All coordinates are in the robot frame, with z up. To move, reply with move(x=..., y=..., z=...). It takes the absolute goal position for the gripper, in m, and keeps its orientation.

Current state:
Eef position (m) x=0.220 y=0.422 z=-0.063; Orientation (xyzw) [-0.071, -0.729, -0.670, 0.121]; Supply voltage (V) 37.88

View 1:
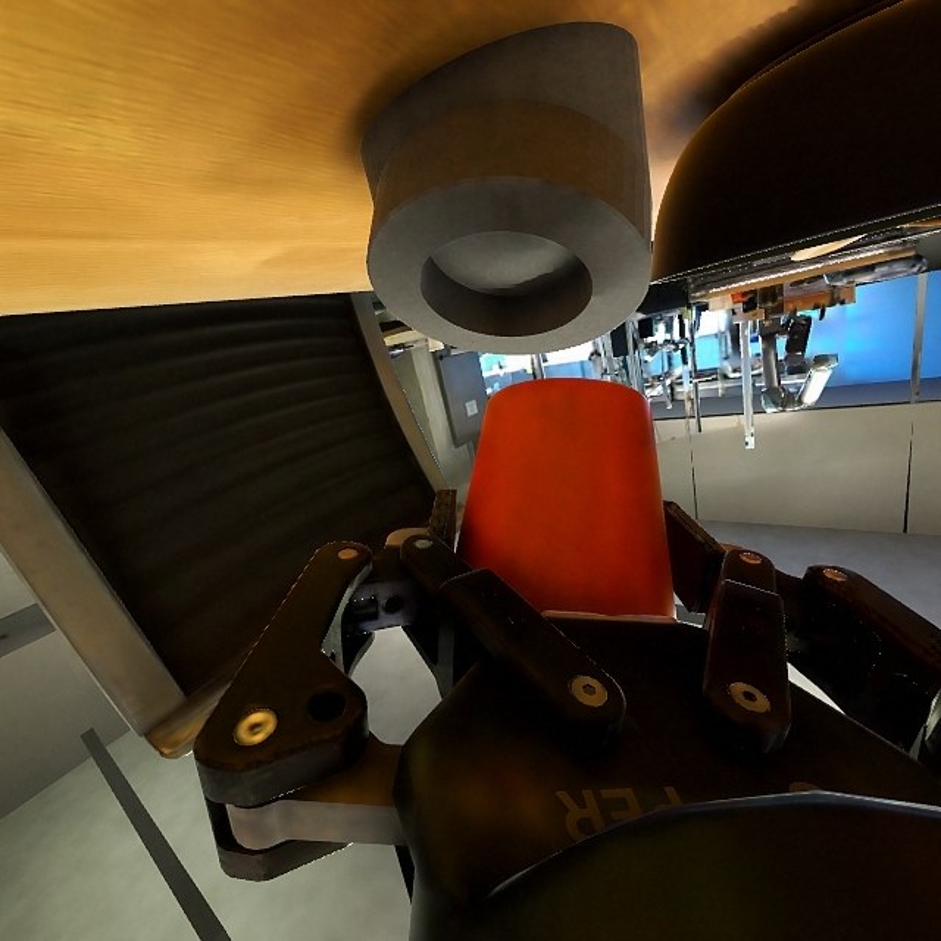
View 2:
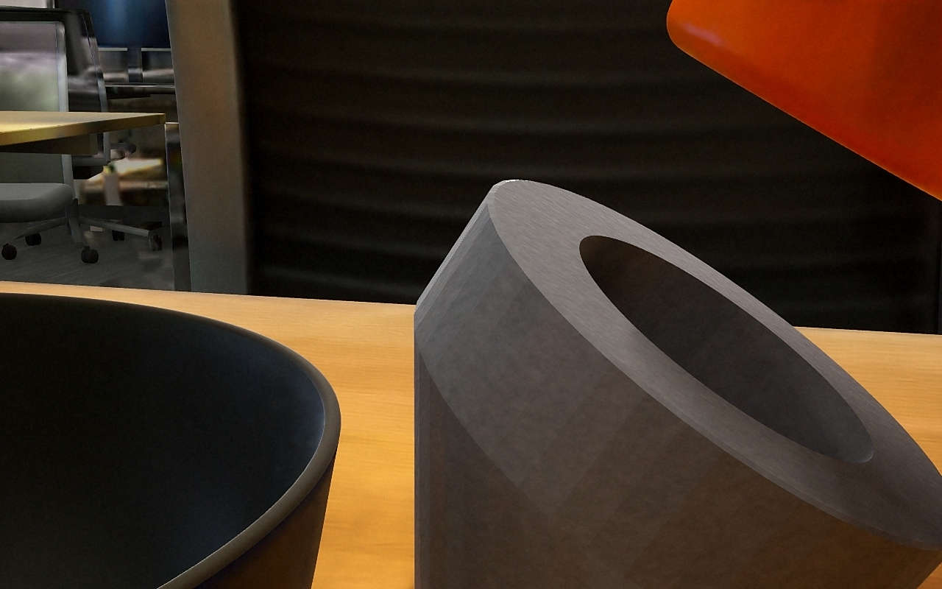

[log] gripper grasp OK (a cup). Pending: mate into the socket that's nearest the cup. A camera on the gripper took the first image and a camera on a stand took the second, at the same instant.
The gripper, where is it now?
x=0.220 y=0.422 z=-0.063
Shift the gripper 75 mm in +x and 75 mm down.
move(x=0.295, y=0.422, z=-0.138)
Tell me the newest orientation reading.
[-0.071, -0.729, -0.670, 0.121]
